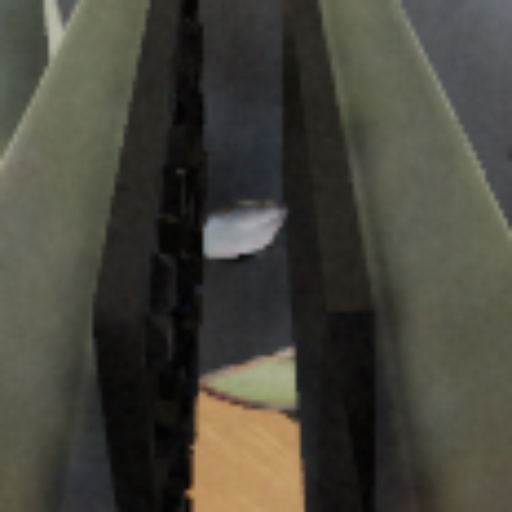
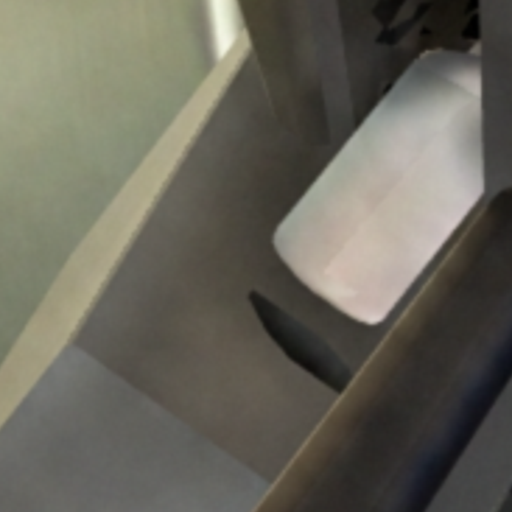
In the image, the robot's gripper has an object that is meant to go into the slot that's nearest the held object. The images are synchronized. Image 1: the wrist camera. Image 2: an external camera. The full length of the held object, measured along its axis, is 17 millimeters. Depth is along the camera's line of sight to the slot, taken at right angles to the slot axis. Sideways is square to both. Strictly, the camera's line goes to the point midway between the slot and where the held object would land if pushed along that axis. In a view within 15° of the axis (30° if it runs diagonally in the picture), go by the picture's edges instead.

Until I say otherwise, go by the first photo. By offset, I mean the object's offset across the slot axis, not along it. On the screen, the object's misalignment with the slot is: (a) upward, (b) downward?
(b) downward
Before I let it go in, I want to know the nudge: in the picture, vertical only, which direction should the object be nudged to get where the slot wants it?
Up
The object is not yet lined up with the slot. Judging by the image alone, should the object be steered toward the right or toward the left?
Toward the right
